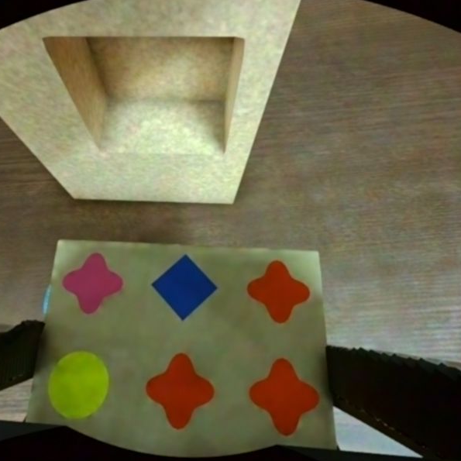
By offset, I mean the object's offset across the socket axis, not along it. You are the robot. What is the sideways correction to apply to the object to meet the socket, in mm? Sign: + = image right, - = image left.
-14.2 mm

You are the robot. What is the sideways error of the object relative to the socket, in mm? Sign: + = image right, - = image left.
+14.2 mm

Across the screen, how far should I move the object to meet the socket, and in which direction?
14.2 mm to the left

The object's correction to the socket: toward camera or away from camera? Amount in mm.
Away from camera, 2.0 mm.
